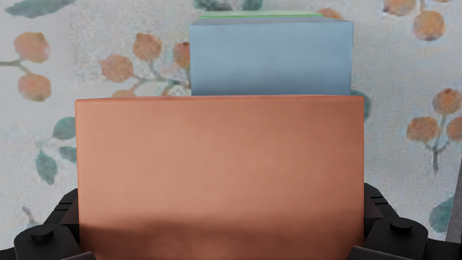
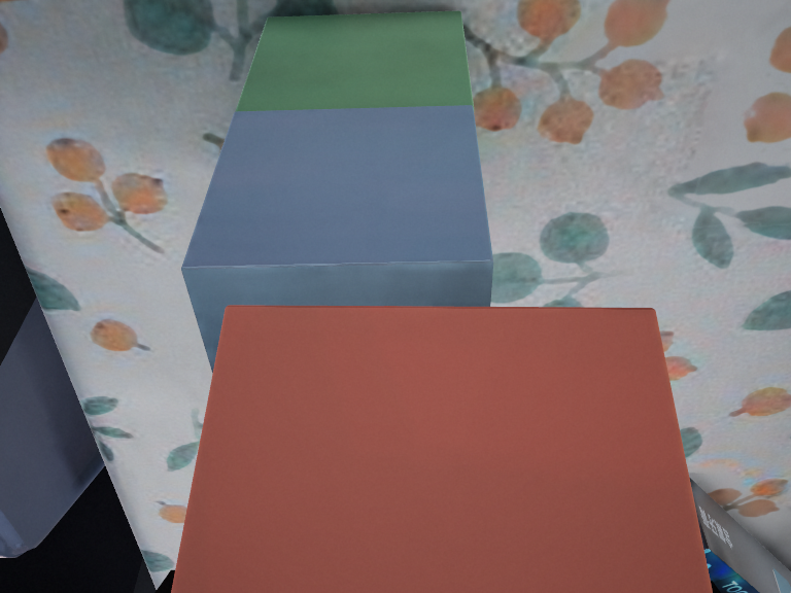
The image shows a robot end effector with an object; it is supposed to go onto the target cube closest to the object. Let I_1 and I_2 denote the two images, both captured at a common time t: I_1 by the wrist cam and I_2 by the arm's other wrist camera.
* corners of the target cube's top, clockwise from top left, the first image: [187, 23], [355, 20], [347, 180], [193, 182]
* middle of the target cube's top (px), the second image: [348, 371]
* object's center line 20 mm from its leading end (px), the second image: [435, 501]
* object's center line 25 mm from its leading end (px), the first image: [222, 199]
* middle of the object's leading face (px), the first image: [222, 185]
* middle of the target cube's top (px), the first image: [270, 105]
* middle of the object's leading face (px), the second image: [436, 404]
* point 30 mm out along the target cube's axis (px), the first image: [277, 122]
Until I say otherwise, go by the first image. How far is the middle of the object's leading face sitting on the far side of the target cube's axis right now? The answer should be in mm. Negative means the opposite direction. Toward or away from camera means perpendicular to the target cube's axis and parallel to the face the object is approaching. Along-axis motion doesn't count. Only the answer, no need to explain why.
22.4
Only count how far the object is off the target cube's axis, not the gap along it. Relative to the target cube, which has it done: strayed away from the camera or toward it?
away
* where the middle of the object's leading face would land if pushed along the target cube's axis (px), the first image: [223, 159]
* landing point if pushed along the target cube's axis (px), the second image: [432, 298]
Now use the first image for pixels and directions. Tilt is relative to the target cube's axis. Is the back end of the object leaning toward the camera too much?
Yes
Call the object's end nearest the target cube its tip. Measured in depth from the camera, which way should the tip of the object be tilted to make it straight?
Toward the camera
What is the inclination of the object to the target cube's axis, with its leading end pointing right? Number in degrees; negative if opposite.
-2.8
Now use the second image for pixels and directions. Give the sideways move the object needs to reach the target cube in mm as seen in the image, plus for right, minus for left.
-19.8 mm
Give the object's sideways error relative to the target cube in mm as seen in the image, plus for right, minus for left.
+19.8 mm
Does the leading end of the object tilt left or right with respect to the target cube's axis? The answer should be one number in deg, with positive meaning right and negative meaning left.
0.9
